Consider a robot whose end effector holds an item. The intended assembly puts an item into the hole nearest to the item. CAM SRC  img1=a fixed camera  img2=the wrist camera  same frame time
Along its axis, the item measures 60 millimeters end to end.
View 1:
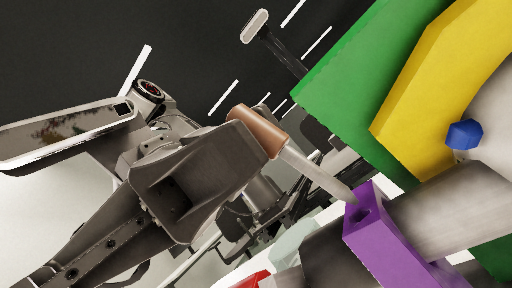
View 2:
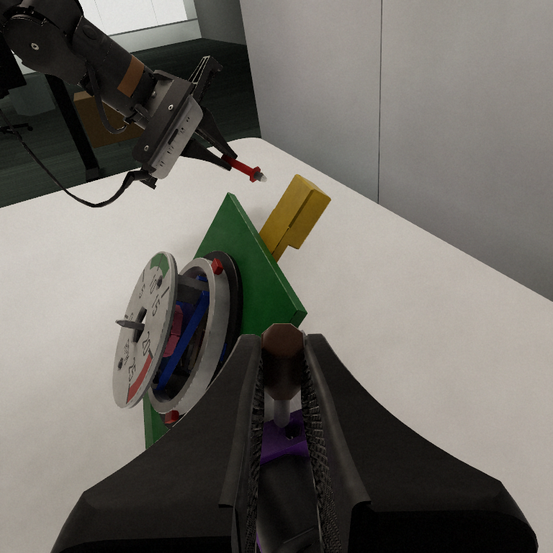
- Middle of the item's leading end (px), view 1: (357, 203)
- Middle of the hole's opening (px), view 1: (359, 214)
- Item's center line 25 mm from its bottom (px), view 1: (300, 162)
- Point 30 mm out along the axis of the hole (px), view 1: (302, 150)
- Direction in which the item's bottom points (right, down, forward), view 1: [0.79, 0.58, -0.22]
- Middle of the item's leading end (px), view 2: (281, 425)
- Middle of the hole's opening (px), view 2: (291, 428)
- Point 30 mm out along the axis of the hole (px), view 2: (280, 378)
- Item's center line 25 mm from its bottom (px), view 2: (281, 396)
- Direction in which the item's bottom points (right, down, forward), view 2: [0.00, 0.67, 0.74]
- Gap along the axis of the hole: 2.4 mm
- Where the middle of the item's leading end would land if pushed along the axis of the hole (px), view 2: (282, 428)
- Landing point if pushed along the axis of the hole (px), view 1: (362, 208)
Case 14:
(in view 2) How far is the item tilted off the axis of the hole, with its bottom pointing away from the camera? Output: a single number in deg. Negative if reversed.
12.7
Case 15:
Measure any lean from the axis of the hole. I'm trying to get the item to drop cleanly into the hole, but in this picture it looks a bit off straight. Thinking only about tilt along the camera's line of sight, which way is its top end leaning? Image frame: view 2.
Toward the camera
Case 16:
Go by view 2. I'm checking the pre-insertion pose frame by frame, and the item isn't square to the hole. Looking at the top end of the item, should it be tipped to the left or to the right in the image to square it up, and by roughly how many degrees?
To the left, about 5.6°
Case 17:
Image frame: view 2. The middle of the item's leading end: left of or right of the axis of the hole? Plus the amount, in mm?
3.3 mm left
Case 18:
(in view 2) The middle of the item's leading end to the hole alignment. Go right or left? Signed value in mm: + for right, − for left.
3.3
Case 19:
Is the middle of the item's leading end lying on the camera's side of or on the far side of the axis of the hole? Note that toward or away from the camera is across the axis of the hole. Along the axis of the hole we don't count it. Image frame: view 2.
Far side
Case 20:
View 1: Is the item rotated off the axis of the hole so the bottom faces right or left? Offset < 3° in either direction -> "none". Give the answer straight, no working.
Right
